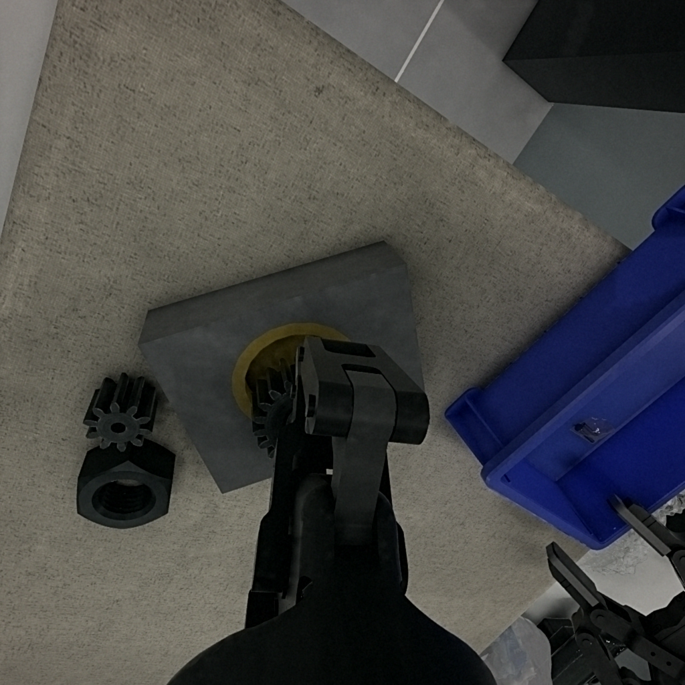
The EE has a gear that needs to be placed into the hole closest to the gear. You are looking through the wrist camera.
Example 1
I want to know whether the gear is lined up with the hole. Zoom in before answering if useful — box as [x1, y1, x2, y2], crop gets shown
[200, 270, 400, 470]
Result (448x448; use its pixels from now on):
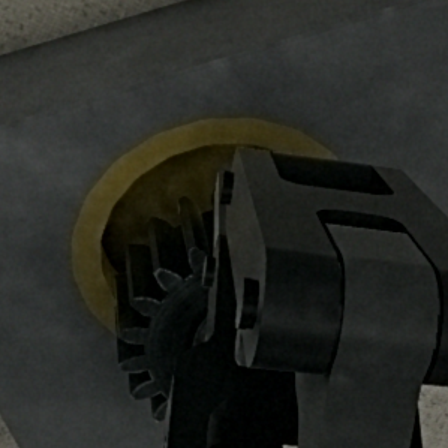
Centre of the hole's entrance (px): (222, 247)
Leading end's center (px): (232, 286)
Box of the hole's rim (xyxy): [100, 143, 338, 340]
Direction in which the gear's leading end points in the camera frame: [-0.22, -0.44, 0.87]
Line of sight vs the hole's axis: 36°
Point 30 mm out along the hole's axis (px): (246, 338)
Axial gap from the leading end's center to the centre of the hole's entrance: 3 mm
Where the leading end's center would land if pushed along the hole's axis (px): (230, 277)

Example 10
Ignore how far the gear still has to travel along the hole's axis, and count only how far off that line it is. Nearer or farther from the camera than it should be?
farther

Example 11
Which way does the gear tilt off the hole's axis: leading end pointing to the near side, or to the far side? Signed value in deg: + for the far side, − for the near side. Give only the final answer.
4

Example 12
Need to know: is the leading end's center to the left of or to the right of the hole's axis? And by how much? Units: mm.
0 mm
